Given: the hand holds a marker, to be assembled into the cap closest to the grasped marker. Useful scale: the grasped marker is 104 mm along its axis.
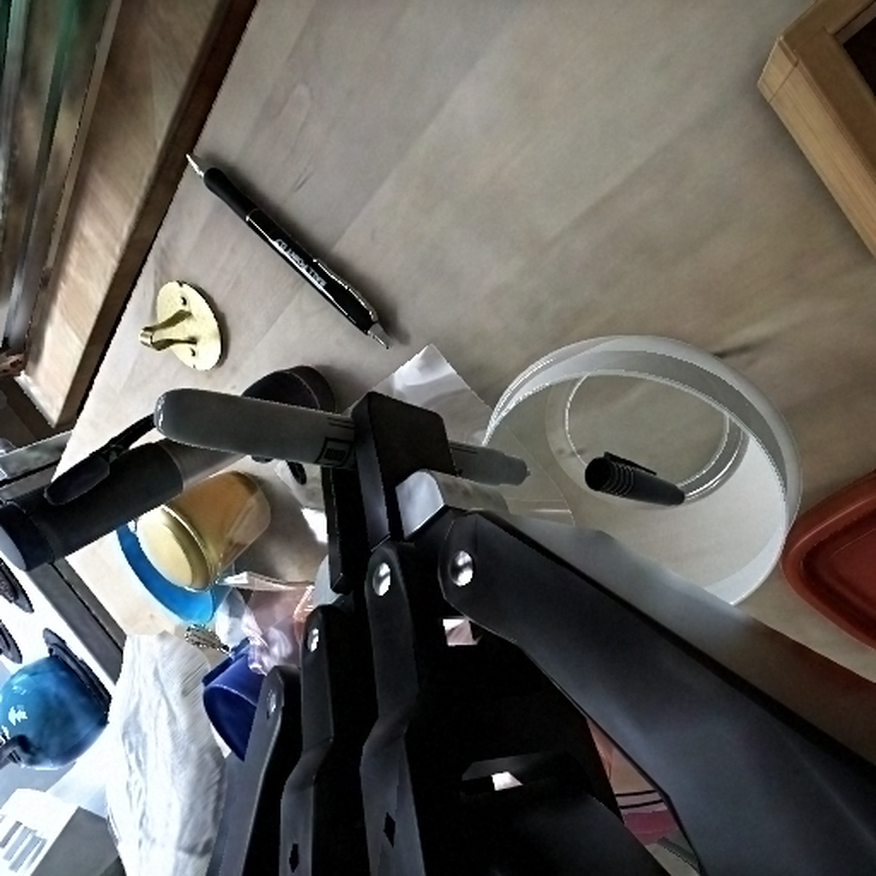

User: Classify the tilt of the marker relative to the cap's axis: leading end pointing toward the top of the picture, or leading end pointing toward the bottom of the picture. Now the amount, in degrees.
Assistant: Up, 3 deg

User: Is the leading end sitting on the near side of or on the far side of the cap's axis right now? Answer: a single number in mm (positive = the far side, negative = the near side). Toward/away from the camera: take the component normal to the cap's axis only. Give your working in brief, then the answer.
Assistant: Leading end at x=529, y=473, cap at x=597, y=473
Gap along the axis ≈ 34.2 mm
Pushed straight in, it lands at x=598, y=491
Its miss has a component of 6.0 px to the near side
Scale that way ≈ 2.31 px/mm
Offset = 6.0 / 2.31 = 2.6 mm
Answer: -2.6

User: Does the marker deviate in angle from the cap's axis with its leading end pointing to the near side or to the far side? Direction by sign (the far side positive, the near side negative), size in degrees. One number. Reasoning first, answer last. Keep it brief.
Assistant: Leading end at x=529, y=473
50 mm back along its center line: x=405, y=452
If it were straight, that would be at x=391, y=437
The difference has a component of 15.0 px to the near side
At about 1.78 px/mm, that's 15.0 / 1.78 = 8.4 mm
Its back end leans asin(8.4 / 50) = 10° that way, so its leading end points to the far side
Answer: +10

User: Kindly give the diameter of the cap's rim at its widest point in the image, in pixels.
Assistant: 30 px

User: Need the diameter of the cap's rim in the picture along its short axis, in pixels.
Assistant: 25 px

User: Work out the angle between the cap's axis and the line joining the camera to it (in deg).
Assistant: 39 deg
